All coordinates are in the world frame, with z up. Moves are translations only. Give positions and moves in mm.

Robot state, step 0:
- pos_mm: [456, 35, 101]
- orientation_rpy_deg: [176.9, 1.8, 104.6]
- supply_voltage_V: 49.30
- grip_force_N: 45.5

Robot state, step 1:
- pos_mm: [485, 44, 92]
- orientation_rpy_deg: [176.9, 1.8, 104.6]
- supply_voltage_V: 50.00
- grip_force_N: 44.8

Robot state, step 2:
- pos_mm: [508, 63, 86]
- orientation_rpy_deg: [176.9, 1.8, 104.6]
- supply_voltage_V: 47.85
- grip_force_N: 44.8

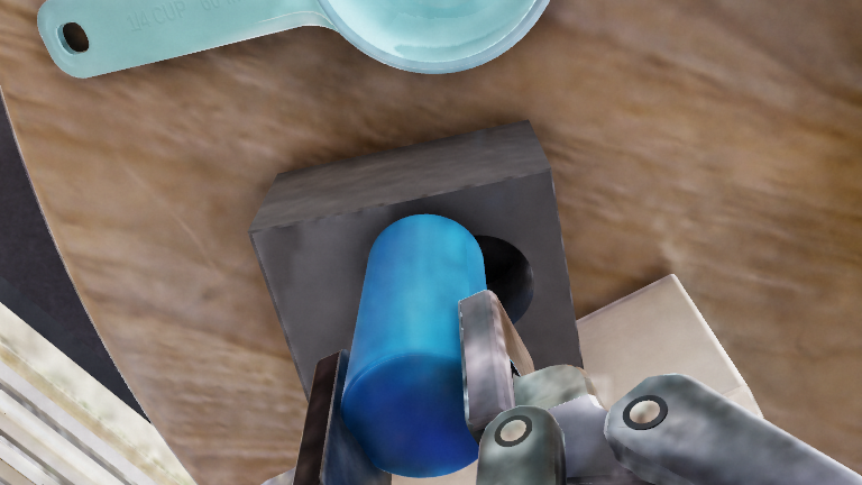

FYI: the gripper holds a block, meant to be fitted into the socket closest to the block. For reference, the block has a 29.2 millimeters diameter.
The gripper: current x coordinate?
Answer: 508

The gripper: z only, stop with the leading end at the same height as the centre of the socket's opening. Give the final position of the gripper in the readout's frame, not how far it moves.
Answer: [508, 63, 84]

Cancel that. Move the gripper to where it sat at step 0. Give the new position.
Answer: [456, 35, 101]
